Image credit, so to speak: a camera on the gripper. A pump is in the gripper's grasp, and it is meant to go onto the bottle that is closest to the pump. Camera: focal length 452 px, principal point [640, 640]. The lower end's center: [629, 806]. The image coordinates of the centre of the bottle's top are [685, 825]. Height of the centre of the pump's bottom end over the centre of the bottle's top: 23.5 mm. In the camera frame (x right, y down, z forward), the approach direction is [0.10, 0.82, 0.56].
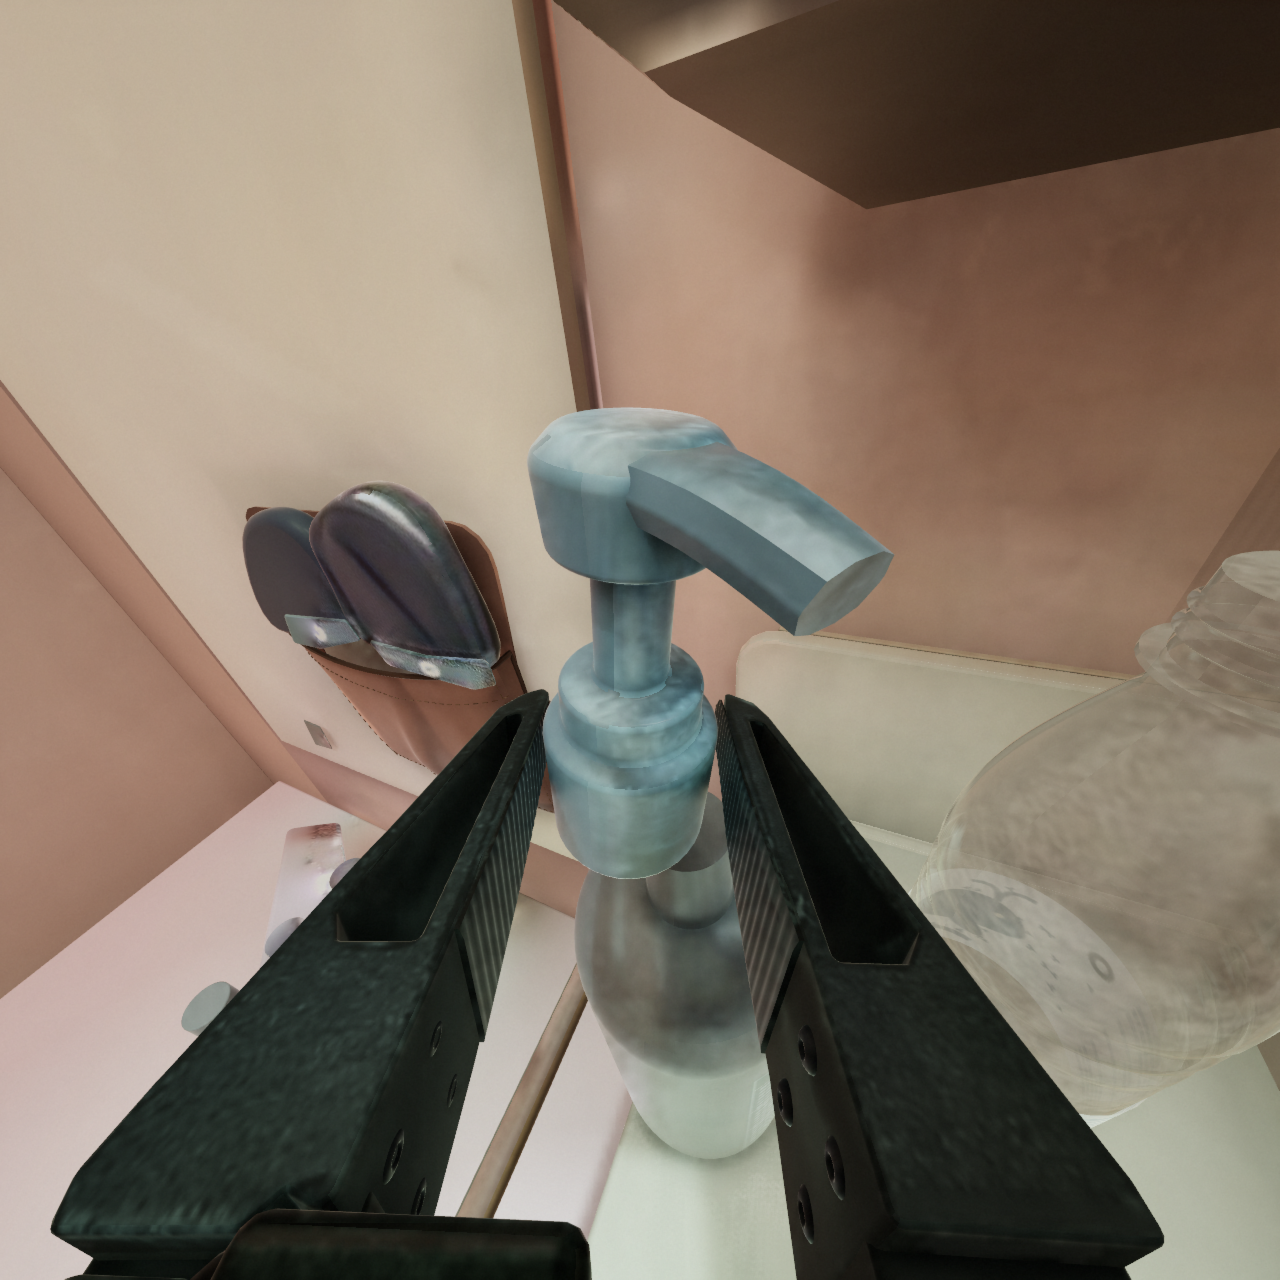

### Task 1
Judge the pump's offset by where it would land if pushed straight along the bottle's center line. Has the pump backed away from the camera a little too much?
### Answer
No
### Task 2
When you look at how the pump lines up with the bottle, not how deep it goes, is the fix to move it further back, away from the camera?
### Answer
Yes
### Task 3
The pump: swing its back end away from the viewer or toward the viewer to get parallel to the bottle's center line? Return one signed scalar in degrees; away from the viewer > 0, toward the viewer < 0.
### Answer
3
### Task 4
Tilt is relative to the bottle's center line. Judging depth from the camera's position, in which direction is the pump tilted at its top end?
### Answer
Toward the camera's position
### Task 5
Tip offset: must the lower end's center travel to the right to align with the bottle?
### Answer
yes
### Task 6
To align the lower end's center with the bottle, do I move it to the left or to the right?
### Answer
right
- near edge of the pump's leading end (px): [633, 881]
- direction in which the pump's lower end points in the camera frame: [-0.02, 0.80, 0.59]
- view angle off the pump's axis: 33°
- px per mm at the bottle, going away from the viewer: 3.6
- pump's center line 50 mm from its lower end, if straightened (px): [589, 589]
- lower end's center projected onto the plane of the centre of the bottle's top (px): [640, 869]
